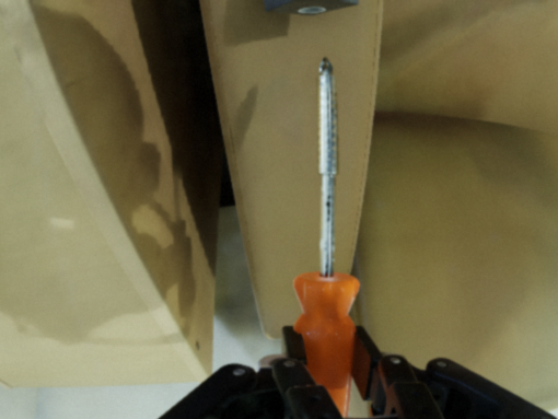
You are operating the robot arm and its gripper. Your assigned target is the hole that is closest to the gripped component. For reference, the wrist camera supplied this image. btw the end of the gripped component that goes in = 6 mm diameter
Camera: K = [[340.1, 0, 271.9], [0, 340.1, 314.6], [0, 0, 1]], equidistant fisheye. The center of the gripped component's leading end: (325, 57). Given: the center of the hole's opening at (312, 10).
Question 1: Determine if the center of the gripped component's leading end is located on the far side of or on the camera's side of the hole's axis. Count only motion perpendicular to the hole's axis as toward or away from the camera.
camera's side
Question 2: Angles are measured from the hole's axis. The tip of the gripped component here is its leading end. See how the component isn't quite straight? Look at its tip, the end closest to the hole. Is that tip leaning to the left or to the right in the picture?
Right
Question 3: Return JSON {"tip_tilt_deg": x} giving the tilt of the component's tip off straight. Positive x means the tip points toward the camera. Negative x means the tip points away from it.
{"tip_tilt_deg": -20}
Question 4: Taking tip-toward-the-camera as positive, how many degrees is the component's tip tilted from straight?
-20 degrees
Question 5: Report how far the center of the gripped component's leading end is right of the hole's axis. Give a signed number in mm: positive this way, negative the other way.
3.8
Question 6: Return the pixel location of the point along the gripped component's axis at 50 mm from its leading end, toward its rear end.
(328, 157)
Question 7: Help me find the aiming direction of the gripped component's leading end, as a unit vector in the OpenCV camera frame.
[-0.01, -0.96, -0.29]
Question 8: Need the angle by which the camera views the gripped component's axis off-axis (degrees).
64°
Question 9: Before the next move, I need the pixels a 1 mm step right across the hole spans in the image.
2.1
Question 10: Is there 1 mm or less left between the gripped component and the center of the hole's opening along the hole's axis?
no
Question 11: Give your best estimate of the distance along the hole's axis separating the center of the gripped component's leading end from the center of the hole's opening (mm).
26.4 mm
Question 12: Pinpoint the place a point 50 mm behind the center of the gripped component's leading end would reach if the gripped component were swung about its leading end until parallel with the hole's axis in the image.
(333, 157)
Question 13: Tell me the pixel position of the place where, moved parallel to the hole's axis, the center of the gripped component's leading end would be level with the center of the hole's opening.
(319, 6)
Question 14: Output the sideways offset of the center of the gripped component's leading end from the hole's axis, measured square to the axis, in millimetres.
8.8 mm
